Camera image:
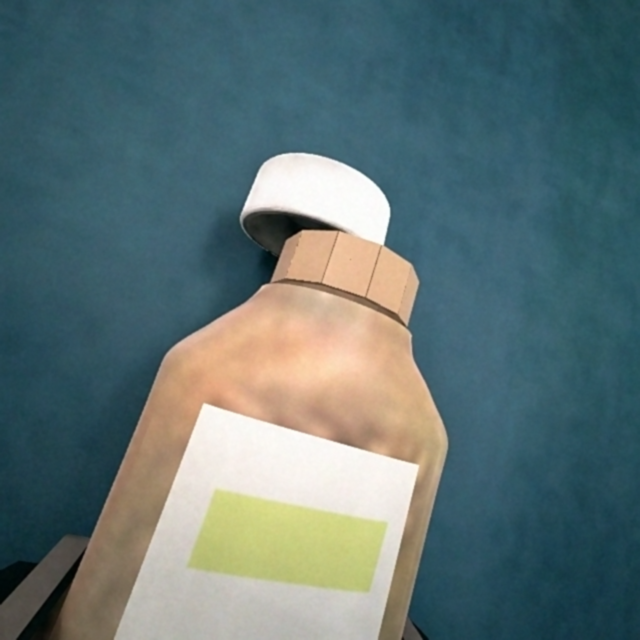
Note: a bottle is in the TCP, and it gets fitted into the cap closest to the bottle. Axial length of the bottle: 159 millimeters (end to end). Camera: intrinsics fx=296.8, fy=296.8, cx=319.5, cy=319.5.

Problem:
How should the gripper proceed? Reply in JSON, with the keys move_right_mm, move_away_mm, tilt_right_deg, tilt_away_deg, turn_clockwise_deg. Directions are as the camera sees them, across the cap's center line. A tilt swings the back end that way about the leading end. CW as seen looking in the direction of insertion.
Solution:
{"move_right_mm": -12.4, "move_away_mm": 8.7, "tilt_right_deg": 2, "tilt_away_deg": 3, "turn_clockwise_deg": 0}

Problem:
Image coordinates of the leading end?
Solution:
[349, 267]

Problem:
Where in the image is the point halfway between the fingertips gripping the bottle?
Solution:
[231, 610]

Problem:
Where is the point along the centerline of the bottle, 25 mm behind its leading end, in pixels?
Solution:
[320, 358]

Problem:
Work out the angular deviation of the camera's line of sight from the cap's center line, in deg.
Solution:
70

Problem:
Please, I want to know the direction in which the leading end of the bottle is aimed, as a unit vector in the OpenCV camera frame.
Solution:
[0.31, -0.93, 0.19]

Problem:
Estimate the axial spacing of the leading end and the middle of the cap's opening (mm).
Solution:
4.8

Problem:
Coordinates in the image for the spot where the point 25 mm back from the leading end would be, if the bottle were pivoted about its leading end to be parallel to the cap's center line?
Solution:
[323, 359]

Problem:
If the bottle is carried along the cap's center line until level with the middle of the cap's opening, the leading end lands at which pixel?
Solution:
[354, 250]

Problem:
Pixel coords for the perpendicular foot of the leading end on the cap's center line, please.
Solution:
[304, 263]
